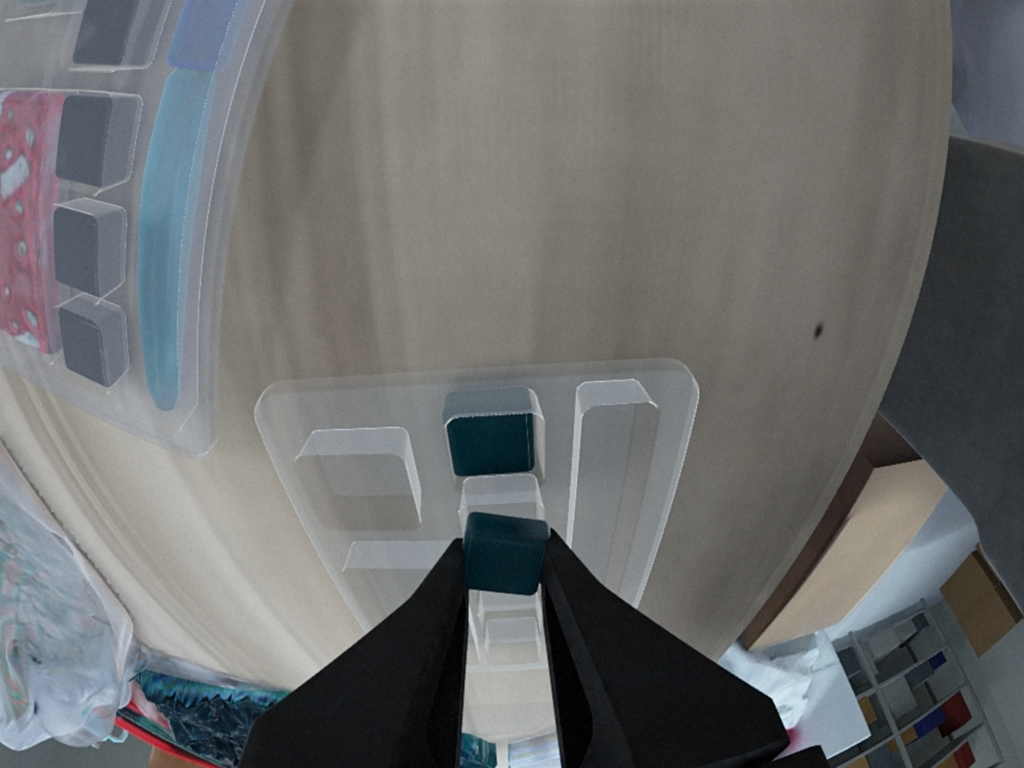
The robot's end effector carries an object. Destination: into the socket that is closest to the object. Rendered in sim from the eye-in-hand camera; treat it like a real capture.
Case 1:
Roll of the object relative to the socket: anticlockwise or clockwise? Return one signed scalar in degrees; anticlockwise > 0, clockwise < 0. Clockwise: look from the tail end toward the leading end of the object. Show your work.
Across its leading end, its midline runs from (464, 537) to (542, 546)
Matched to the socket, that would run from (464, 542) to (542, 540)
So it's rolled about 11° clockwise
Answer: -11
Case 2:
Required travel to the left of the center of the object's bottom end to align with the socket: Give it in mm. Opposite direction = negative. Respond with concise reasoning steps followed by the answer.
Leading end at (503, 542), socket at (503, 533)
Gap along the axis ≈ 5.1 mm
Pushed straight in, it lands at (502, 527)
Its miss has a component of 0.1 px to the left
Scale that way ≈ 3.75 px/mm
Offset = 0.1 / 3.75 = 0.0 mm
Answer: 0.0
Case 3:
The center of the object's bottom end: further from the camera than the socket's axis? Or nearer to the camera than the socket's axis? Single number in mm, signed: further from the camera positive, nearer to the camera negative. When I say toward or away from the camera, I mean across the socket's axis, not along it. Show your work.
Leading end at (503, 542), socket at (503, 533)
Gap along the axis ≈ 5.1 mm
Pushed straight in, it lands at (502, 527)
Its miss has a component of 6.3 px nearer to the camera
Scale that way ≈ 2.34 px/mm
Offset = 6.3 / 2.34 = 2.7 mm
Answer: -2.7
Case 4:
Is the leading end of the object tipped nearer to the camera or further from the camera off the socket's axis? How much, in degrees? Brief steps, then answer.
If it were straight, the object would be seen about 52° from end-on
It's seen about 42° from end-on
Its tail end leans 52 - 42 = 10° nearer to the camera, so its leading end points further from the camera
Answer: Further, 10°
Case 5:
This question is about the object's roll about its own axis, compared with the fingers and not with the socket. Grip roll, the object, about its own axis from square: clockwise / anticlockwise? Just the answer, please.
Clockwise
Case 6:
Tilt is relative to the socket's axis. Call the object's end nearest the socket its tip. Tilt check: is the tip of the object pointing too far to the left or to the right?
right
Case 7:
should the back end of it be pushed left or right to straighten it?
right
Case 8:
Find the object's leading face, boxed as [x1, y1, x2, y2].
[460, 506, 549, 572]
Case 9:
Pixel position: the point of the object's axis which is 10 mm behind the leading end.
(502, 569)
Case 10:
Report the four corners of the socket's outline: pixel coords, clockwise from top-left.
(456, 506), (545, 501), (543, 555), (466, 559)
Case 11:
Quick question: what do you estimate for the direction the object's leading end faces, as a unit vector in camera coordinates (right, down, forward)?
[0.00, -0.37, 0.93]
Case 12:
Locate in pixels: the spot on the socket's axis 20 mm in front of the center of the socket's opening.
(506, 596)
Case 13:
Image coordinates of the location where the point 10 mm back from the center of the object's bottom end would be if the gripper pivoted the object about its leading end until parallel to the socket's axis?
(505, 573)
